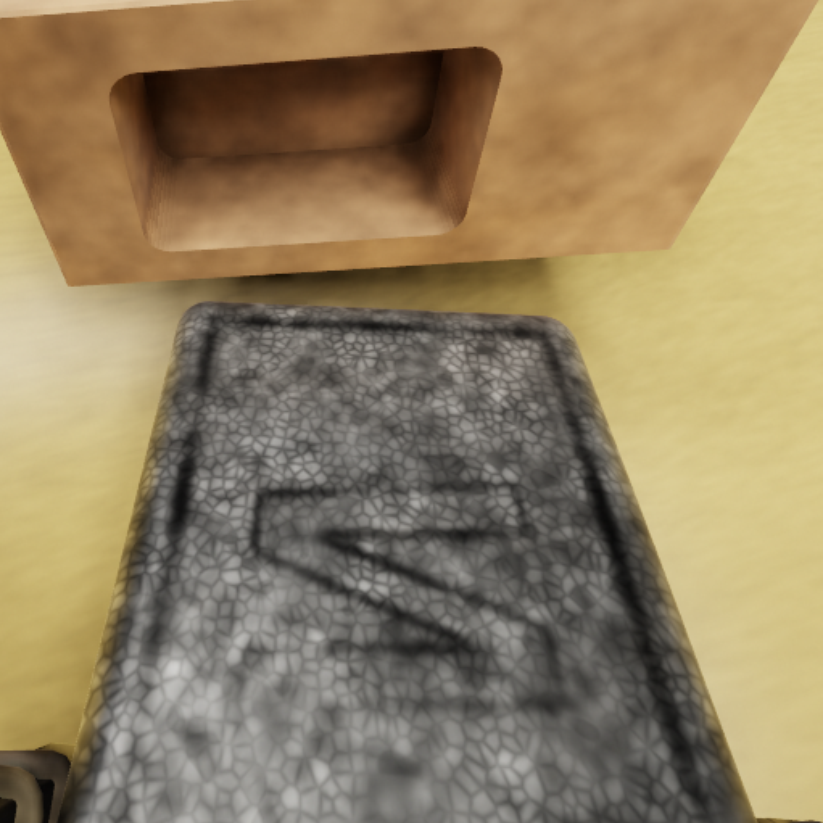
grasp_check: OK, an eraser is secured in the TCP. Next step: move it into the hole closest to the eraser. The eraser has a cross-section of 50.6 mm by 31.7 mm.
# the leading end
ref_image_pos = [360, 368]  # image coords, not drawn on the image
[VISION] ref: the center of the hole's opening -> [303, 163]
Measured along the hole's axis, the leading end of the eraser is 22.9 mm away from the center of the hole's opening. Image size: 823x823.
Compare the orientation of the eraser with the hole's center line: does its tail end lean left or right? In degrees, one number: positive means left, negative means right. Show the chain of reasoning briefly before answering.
Leading end at [360, 368]
30 mm back along its center line: [371, 593]
If it were straight, that would be at [398, 599]
The difference has a component of 26.4 px left
At about 9.18 px/mm, that's 26.4 / 9.18 = 2.9 mm
Its tail end leans asin(2.9 / 30) = 6° that way, so its leading end points right
Final answer: +6
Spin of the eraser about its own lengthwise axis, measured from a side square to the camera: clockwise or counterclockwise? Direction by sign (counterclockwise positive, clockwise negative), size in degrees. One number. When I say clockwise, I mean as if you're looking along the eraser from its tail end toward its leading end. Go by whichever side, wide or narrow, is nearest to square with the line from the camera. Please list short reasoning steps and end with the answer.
Across its leading end, its midline runs from [196, 360] to [531, 377]
Square to the camera, that would run from [199, 371] to [535, 365]
So it's rolled about 7° clockwise
Final answer: -7
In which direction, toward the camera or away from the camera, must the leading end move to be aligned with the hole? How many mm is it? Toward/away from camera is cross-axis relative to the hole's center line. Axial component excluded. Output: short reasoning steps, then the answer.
Leading end at [360, 368], hole at [303, 163]
Gap along the axis ≈ 22.9 mm
Pushed straight in, it lands at [341, 254]
Its miss has a component of 94.9 px away from the camera
Scale that way ≈ 4.59 px/mm
Offset = 94.9 / 4.59 = 20.7 mm
Final answer: 20.7 mm toward
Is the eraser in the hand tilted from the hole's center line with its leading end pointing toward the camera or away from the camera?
Away
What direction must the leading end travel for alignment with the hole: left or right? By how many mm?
3.7 mm left
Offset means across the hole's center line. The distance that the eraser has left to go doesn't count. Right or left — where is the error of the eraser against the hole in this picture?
Right
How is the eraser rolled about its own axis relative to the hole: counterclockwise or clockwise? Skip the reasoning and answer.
Clockwise
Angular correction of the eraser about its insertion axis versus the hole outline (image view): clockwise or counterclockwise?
counterclockwise
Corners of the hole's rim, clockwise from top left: [99, 74], [509, 44], [462, 233], [149, 253]
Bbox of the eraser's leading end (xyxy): [186, 291, 563, 433]
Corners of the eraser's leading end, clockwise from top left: [186, 291], [563, 307], [505, 433], [204, 415]
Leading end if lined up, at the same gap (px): [318, 280]
